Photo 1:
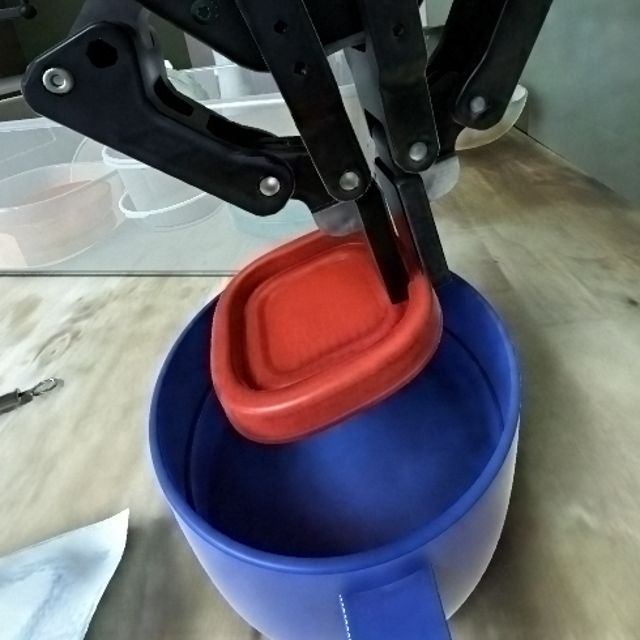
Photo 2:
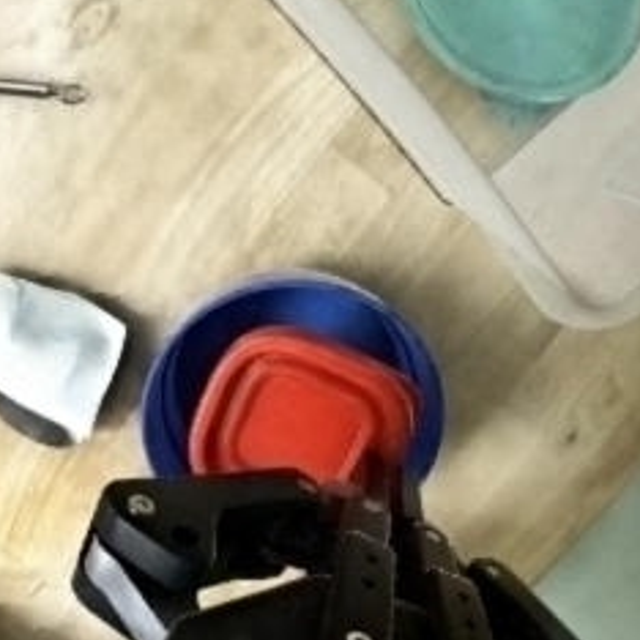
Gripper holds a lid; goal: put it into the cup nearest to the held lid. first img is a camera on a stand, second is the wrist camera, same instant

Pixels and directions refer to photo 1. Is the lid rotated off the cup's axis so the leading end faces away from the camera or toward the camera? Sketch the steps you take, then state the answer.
Leading end at x=326, y=310
10 mm back along its center line: x=316, y=287
If it were straight, that would be at x=322, y=284
The difference has a component of 0.8 px toward the camera
At about 2.06 px/mm, that's 0.8 / 2.06 = 0.4 mm
Its back end leans asin(0.4 / 10) = 2° that way, so its leading end points away from the camera
=> Away
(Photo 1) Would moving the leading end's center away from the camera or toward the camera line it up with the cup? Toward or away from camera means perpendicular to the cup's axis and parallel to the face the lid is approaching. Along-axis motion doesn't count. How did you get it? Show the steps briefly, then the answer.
Photo 1: leading end at x=326, y=310, cup at x=330, y=342
Photo 2: leading end at x=305, y=431, cup at x=294, y=433
Let g be the gap along the axis, d the offset away from photo 1's camera, and s the offset to the right in photo 1
s ≈ 0.5 mm
In photo 1 it looks 9.0 mm out along the axis: 0.72 g + 0.7 d = 9.0
In photo 2 it looks 0.0 mm out along the axis: 0.45 g - 0.71 d + 0.54 s = 0.0
Solving: g = 7.5 mm, d = 5.1 mm
=> Toward
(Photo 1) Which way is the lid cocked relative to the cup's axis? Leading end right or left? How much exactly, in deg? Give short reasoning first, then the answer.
Leading end at x=326, y=310
10 mm back along its center line: x=316, y=287
If it were straight, that would be at x=322, y=284
The difference has a component of 6.6 px left
At about 3.23 px/mm, that's 6.6 / 3.23 = 2.0 mm
Its back end leans asin(2.0 / 10) = 12° that way, so its leading end points right
=> 12° right
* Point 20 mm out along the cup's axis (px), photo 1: x=321, y=289
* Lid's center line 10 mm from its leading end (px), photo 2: x=302, y=443
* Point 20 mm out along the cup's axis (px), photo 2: x=299, y=461
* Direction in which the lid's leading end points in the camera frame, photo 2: [0.06, -0.18, 0.98]
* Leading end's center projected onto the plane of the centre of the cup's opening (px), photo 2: x=303, y=421
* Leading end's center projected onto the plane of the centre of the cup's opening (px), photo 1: x=330, y=329
